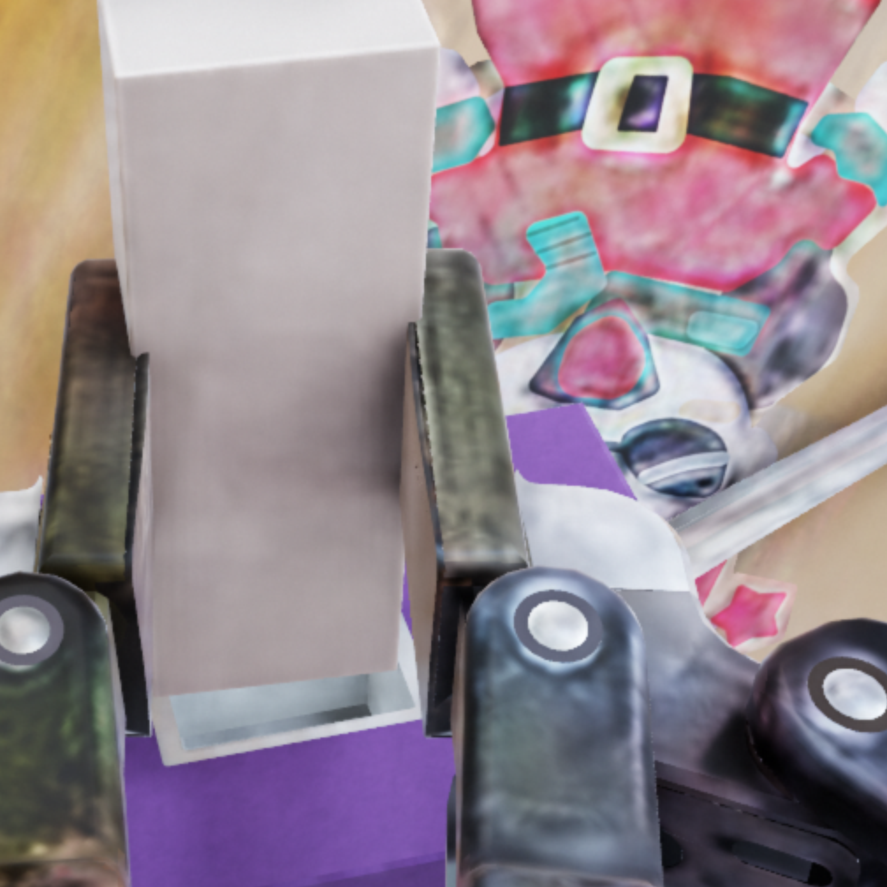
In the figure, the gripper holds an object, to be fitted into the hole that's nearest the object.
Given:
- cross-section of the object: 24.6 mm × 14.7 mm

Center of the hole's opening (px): (281, 670)
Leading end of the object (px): (263, 626)
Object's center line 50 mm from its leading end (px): (263, 254)
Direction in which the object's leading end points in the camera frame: [0.06, 0.78, 0.62]
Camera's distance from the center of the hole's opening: 21.0 cm
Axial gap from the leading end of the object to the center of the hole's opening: 15 mm
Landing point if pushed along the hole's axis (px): (263, 715)
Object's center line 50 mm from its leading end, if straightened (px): (263, 247)
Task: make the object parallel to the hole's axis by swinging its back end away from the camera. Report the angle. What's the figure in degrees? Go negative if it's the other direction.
1
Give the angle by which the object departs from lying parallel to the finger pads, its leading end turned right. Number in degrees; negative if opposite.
0
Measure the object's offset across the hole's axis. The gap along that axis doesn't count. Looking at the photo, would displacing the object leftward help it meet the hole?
No
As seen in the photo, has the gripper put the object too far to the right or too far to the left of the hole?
It has put it too far to the left.
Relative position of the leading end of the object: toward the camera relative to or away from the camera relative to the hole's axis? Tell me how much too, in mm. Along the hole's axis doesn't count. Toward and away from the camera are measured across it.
Toward, 6 mm
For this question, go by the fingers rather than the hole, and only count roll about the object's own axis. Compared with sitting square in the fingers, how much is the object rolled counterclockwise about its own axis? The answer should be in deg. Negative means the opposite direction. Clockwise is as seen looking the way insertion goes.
8
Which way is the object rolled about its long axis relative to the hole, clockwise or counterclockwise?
Clockwise
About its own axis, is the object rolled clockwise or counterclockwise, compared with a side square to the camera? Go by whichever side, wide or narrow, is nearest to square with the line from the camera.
Counterclockwise
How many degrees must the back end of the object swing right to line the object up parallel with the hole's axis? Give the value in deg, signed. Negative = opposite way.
0
